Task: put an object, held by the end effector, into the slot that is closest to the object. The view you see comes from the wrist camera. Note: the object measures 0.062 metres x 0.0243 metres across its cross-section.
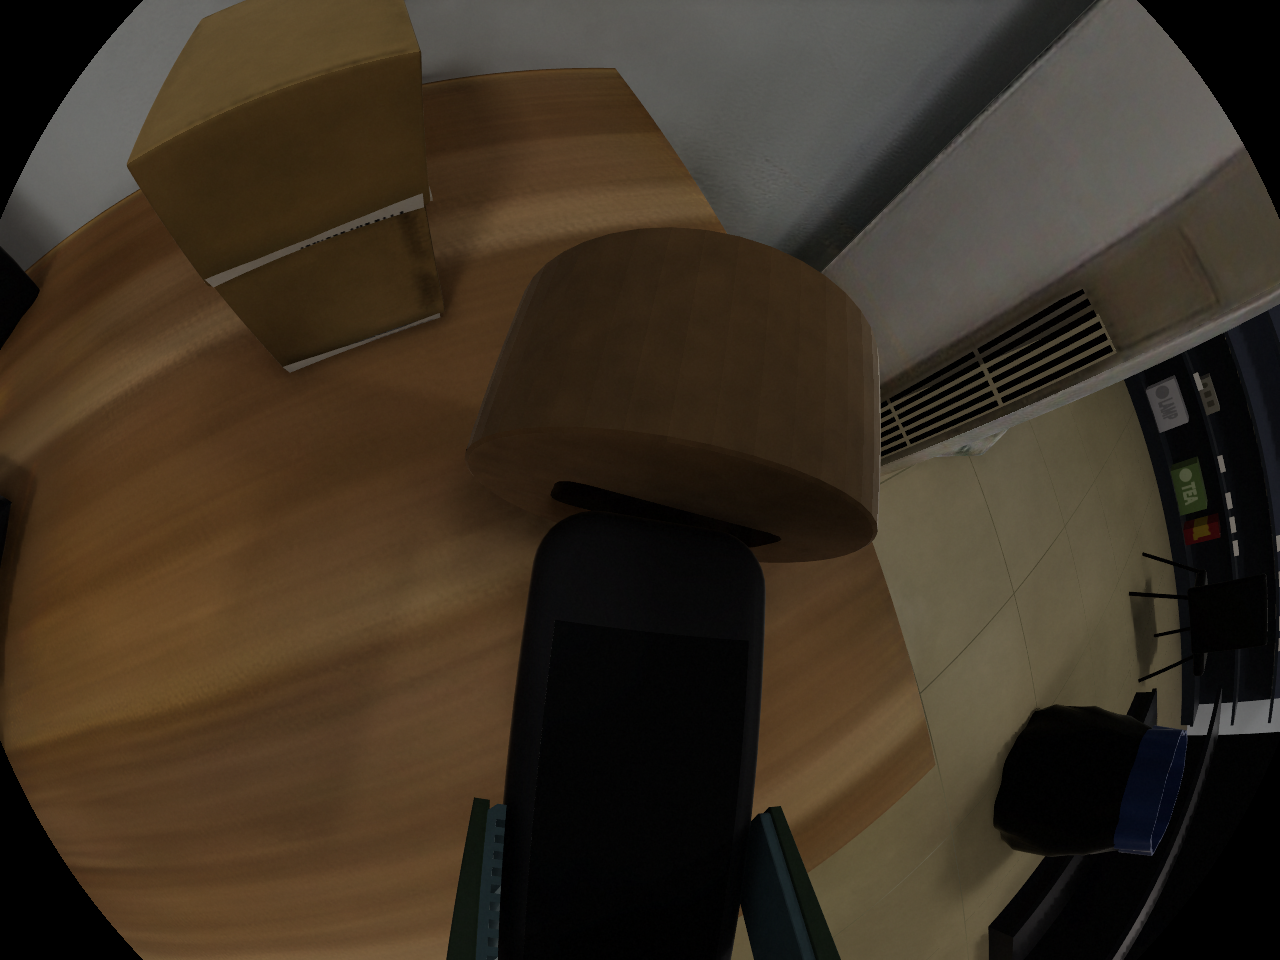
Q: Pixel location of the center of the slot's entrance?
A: (666, 519)
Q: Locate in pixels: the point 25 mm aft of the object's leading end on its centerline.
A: (645, 617)
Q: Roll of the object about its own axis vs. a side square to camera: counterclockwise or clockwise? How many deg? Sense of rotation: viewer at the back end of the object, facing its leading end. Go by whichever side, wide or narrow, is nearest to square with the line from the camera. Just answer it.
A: 13.9 degrees clockwise
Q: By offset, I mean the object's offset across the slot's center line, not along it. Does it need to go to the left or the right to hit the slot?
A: right
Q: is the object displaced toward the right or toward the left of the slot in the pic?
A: toward the left
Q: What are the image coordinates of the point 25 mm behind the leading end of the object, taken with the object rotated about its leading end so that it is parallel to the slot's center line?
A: (635, 617)
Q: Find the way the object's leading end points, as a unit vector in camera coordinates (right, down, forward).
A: [0.09, -0.91, 0.41]
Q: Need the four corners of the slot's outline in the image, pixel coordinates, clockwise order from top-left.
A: (557, 476), (791, 538), (745, 549), (548, 499)
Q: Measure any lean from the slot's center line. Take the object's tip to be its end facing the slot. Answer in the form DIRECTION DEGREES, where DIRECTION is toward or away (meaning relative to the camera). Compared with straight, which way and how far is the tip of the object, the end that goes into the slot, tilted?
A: away 6.8
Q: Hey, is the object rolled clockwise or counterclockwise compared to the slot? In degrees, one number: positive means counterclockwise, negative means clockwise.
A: +2.9
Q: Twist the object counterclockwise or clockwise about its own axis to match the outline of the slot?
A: clockwise
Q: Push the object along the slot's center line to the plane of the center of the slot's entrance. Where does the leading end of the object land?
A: (655, 516)
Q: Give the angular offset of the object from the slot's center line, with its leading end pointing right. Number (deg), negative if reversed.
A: -6.0
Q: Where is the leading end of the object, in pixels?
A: (653, 528)
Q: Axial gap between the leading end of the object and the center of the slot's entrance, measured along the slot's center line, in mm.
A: 3 mm
